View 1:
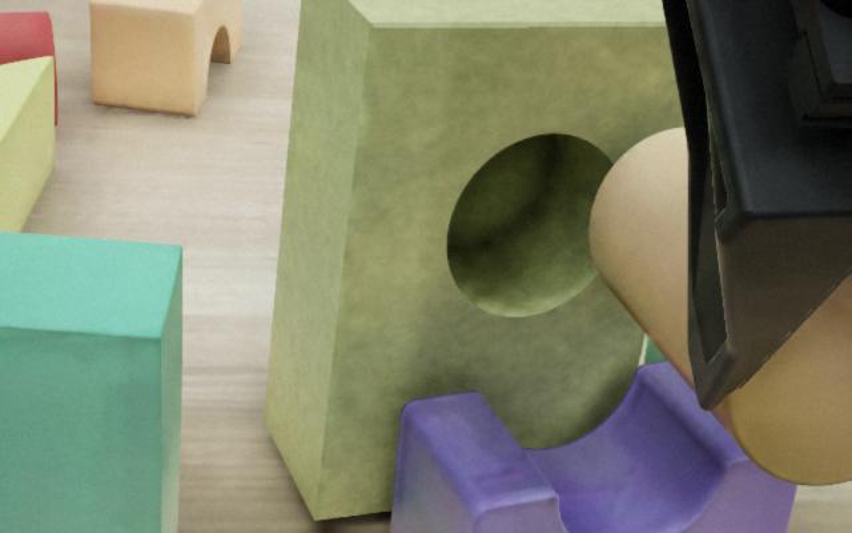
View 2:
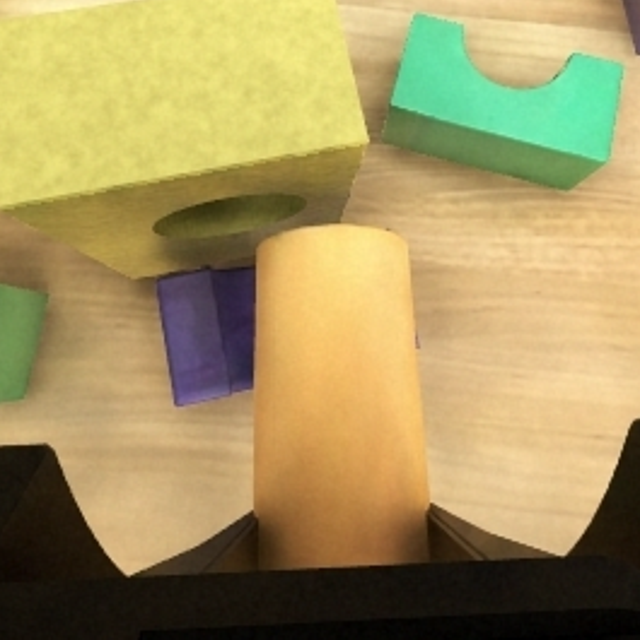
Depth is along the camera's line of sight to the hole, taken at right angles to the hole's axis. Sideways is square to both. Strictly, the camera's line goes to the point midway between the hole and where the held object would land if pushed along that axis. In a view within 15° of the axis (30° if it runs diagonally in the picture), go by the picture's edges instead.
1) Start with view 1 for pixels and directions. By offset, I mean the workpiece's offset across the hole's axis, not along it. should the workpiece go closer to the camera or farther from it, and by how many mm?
closer to the camera, 13.6 mm
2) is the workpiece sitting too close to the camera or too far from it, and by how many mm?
too far from the camera, 13.6 mm
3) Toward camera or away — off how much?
13.6 mm away from the camera.
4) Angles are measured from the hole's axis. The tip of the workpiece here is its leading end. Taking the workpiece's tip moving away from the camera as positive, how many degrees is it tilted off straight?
13°
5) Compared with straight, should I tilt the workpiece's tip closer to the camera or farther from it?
Closer to the camera.
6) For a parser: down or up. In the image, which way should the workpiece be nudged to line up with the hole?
down
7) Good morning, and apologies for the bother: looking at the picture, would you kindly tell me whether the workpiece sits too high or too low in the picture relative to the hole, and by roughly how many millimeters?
Too high, by 21.2 mm
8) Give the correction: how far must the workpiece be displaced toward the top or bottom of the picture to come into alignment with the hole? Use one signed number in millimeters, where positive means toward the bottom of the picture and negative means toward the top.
+21.2 mm
